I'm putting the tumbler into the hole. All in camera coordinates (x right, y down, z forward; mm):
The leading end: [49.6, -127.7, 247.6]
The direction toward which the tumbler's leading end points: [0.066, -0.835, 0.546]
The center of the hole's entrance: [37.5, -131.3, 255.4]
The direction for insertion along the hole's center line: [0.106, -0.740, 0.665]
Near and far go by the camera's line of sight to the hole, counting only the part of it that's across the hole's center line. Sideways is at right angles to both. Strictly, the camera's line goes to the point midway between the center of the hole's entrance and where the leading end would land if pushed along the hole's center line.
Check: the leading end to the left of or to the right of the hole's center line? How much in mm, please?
13.2 mm right
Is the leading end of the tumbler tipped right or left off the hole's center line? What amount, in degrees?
1° left
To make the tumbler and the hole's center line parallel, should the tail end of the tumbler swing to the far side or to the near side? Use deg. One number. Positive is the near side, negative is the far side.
9
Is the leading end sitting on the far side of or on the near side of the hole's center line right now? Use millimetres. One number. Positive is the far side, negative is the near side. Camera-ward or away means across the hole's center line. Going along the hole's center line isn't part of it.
-1.3
